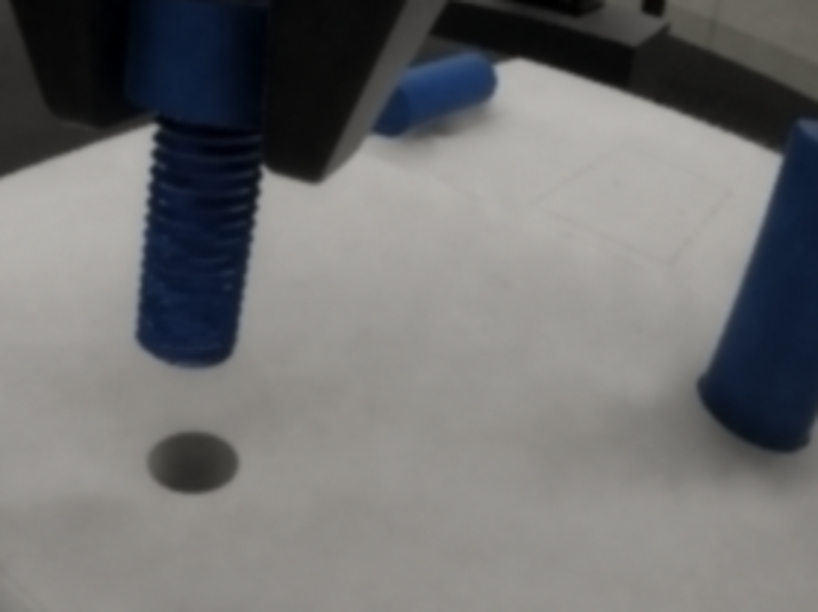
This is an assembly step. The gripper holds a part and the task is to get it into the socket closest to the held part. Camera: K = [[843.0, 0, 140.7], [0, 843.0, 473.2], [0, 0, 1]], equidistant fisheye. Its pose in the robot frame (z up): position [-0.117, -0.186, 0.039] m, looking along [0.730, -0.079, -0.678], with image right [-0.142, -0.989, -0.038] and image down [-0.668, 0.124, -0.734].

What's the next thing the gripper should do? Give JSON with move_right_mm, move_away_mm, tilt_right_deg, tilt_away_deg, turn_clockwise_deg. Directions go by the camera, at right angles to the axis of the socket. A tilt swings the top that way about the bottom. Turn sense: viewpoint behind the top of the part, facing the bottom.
{"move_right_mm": 0.6, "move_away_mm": 4.8, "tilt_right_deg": -6, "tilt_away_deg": -2, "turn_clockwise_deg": 0}
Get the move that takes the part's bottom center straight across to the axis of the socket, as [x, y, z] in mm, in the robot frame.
[4.6, -1.5, 0.0]
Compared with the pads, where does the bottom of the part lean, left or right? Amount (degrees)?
0°
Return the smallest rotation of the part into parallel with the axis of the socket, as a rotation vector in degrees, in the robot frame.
[-7, -1, 0]
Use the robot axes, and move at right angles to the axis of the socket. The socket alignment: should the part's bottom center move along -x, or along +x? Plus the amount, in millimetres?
+x, 4.6 mm
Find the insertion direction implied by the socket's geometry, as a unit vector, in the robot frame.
[0.00, 0.00, -1.00]
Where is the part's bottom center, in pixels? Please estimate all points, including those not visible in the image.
(185, 342)
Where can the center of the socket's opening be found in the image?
(192, 460)
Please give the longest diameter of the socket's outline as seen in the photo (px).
90 px
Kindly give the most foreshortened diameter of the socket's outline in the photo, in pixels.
60 px
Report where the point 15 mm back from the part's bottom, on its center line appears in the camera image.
(206, 169)
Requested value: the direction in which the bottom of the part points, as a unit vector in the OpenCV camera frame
[-0.07, 0.76, 0.65]
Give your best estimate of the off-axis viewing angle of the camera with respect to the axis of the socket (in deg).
48°
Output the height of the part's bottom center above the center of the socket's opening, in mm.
17.2 mm
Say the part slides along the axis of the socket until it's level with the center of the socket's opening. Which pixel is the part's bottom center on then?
(186, 494)
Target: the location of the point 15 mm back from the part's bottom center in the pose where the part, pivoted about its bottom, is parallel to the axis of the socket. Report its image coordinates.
(183, 171)
